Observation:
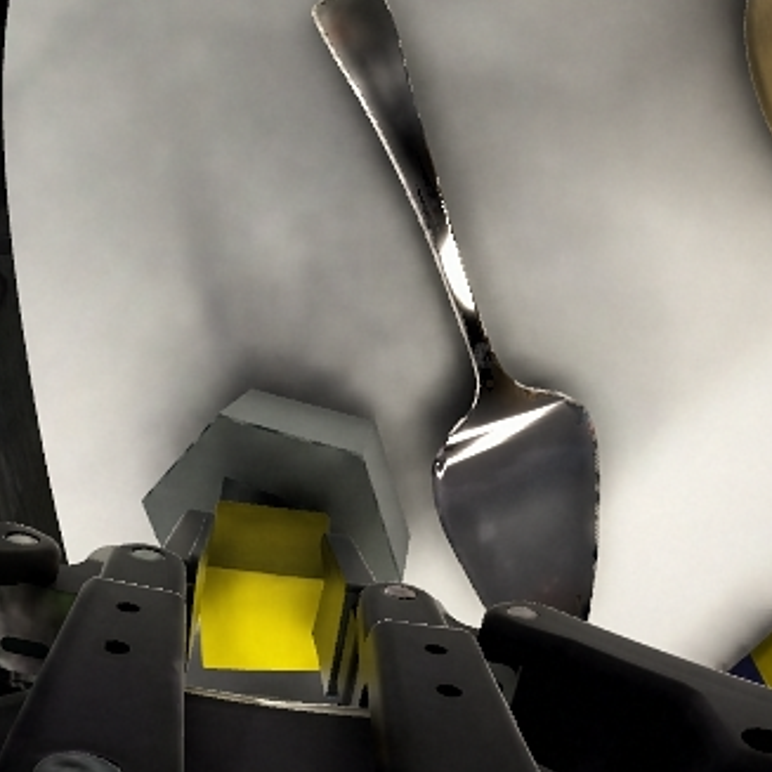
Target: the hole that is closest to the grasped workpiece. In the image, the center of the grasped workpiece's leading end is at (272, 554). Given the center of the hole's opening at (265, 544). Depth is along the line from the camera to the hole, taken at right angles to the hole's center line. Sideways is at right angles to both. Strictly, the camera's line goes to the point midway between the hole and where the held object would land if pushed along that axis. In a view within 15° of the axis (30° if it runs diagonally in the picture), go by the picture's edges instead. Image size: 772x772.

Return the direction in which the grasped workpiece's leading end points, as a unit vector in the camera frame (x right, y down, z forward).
[0.04, -0.22, 0.97]
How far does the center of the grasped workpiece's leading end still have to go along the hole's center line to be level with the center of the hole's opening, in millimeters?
3.7 mm
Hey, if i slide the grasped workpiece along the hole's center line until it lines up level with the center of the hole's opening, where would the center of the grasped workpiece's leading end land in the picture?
(276, 547)
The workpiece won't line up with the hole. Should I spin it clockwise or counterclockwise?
Spin it 9° clockwise.
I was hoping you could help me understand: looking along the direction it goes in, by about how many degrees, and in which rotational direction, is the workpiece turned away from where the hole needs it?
9° counterclockwise
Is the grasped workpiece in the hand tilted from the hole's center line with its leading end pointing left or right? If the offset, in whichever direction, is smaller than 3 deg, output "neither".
left
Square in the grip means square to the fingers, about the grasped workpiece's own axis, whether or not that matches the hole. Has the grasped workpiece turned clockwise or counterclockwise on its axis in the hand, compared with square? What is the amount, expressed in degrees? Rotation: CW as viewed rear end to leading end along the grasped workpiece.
8 deg counterclockwise
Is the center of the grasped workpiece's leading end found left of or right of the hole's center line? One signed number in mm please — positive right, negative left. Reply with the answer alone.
+2.9
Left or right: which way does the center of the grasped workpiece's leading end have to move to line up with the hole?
left
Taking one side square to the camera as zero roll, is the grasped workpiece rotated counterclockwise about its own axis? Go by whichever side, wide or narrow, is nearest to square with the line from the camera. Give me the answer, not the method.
yes
